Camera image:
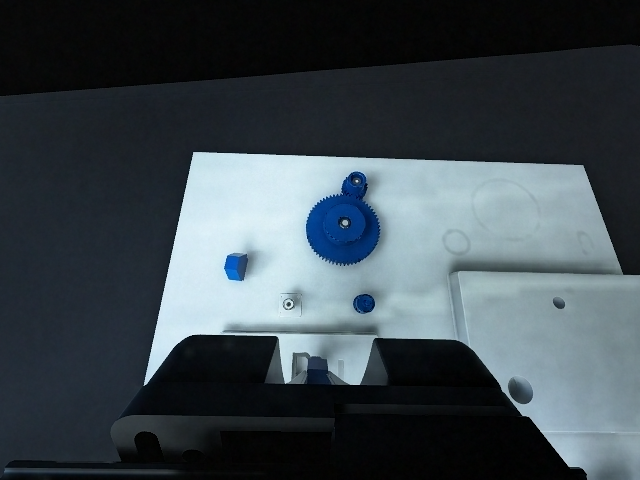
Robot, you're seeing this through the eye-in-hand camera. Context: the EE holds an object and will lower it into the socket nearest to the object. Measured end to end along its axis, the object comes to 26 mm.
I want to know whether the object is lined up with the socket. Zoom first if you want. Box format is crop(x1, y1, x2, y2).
crop(260, 320, 360, 420)
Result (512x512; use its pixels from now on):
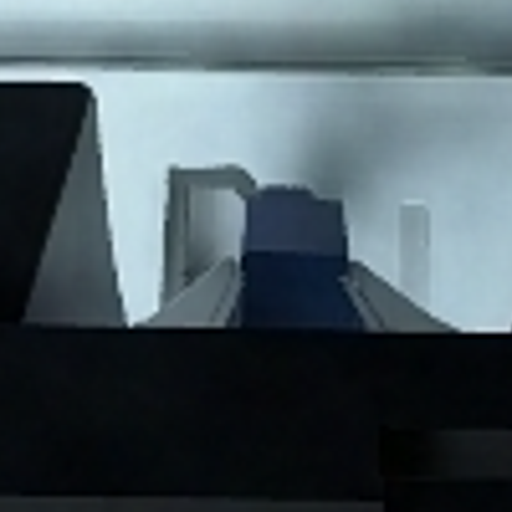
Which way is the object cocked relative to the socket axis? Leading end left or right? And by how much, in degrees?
0 deg
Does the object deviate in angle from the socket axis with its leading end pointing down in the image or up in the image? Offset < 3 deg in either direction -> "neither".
up
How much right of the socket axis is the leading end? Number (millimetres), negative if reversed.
9.7
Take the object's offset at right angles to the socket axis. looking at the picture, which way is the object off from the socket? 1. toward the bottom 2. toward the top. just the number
2
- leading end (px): [289, 252]
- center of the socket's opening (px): [217, 260]
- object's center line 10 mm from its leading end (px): [289, 286]
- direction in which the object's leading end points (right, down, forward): [-0.02, 0.12, 0.99]
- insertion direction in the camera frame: [-0.03, 0.30, 0.95]
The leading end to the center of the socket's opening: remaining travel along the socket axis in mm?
Hard to tell when looking along the axis: roughly 4 to 24 mm. A side view would settle it.
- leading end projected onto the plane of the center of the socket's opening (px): [288, 239]
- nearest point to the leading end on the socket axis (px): [214, 275]
